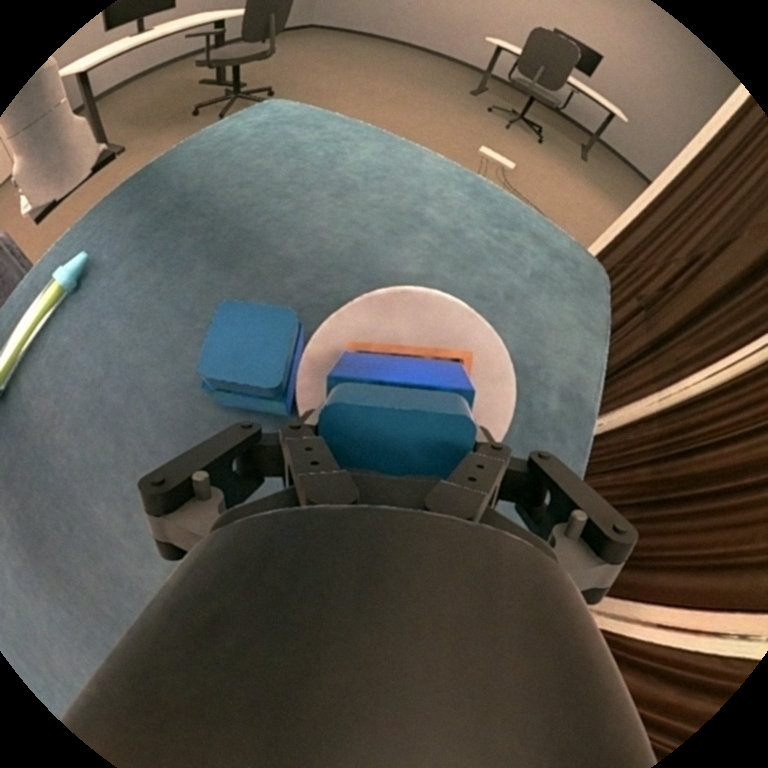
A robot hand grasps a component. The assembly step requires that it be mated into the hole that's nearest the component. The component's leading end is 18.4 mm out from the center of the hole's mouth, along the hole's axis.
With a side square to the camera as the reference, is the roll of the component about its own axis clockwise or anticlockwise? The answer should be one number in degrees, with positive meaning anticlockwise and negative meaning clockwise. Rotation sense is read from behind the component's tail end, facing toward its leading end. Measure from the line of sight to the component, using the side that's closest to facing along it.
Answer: -1
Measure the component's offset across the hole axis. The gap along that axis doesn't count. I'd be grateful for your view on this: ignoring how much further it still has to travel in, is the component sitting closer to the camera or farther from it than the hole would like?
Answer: closer
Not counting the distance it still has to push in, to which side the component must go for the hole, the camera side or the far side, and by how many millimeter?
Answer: To the far side, 4.5 mm.
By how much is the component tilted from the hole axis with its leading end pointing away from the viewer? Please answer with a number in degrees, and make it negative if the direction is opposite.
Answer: 0
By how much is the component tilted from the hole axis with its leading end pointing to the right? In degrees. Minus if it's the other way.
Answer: -1
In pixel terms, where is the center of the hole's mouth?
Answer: (405, 404)
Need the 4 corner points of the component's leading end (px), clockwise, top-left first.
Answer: (343, 350), (462, 362), (444, 462), (340, 451)
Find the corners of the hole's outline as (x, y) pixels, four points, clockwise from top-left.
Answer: (354, 350), (464, 358), (449, 452), (353, 444)
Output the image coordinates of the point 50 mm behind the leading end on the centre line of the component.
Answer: (393, 463)
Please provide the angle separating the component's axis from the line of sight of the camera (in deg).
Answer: 26°
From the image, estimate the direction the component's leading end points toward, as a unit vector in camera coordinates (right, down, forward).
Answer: [0.07, -0.36, 0.93]
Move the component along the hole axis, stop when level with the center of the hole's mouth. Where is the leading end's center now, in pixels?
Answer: (398, 397)
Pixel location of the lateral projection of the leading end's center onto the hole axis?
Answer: (404, 418)
